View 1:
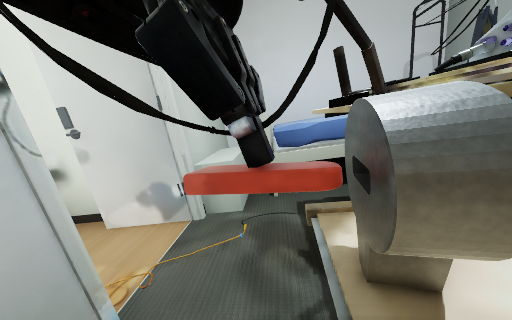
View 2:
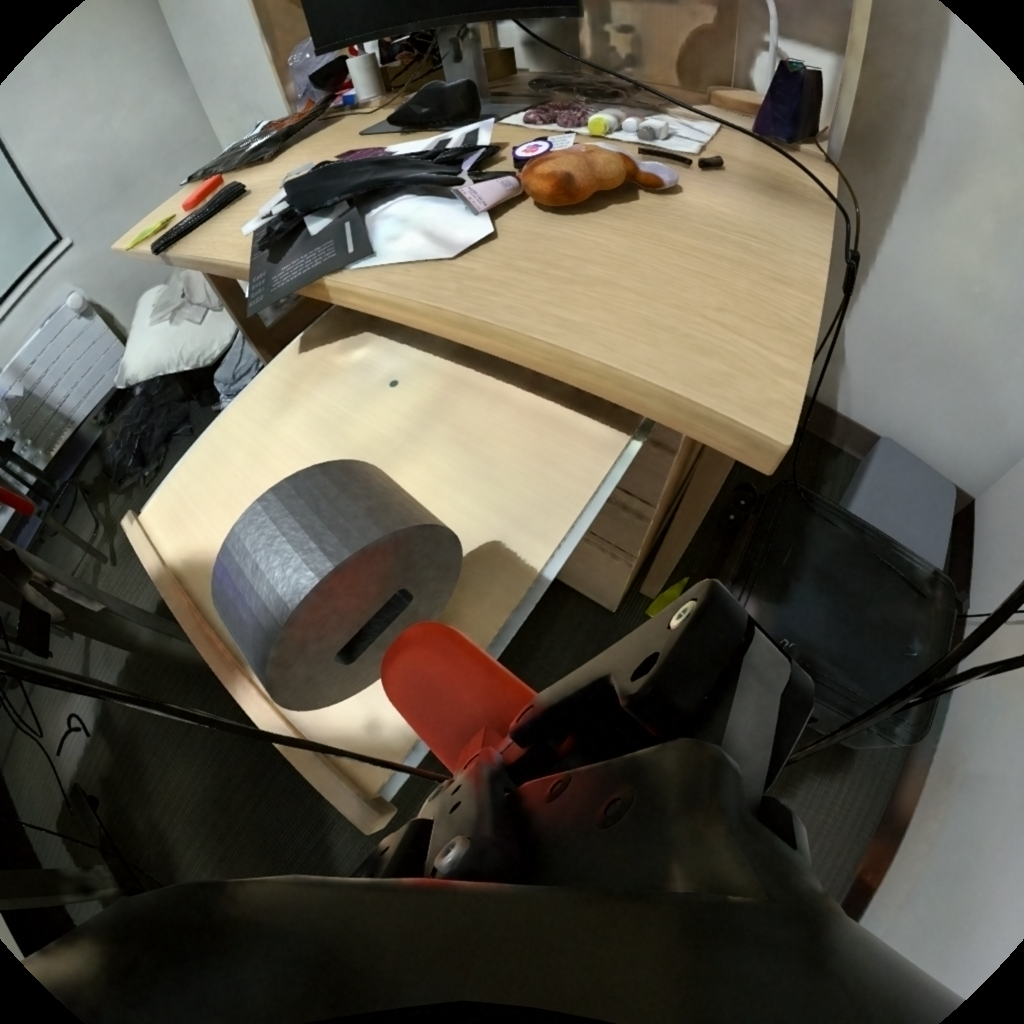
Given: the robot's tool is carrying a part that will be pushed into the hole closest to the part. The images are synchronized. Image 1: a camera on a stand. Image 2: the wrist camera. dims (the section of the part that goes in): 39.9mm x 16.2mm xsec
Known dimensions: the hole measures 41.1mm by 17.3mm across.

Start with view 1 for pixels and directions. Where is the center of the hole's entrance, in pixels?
(360,172)
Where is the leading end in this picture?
(341,173)
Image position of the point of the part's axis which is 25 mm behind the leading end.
(304,175)
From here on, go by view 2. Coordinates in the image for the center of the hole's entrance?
(374,628)
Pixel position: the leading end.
(400,641)
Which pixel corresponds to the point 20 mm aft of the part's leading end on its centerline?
(435,676)
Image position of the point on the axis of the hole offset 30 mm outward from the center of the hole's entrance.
(424,680)
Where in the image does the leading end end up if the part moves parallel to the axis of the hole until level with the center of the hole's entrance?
(380,619)
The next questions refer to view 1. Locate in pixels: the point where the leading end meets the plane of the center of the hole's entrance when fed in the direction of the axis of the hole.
(361,172)
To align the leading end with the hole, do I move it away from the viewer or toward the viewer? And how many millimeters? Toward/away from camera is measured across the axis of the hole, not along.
4.4 mm away
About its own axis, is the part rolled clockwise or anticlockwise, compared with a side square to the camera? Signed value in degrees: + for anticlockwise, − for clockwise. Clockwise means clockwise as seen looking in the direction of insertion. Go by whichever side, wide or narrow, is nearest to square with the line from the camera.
-13
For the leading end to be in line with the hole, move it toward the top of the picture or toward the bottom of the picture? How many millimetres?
0.0 mm
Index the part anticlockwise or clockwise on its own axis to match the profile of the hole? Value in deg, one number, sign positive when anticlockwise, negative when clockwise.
-8
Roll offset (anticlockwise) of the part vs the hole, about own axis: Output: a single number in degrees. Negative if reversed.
8
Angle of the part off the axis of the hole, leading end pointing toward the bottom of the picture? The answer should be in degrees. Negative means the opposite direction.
1
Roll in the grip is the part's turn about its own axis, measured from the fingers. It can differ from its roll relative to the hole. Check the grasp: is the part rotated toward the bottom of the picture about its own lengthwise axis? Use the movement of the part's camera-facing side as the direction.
no
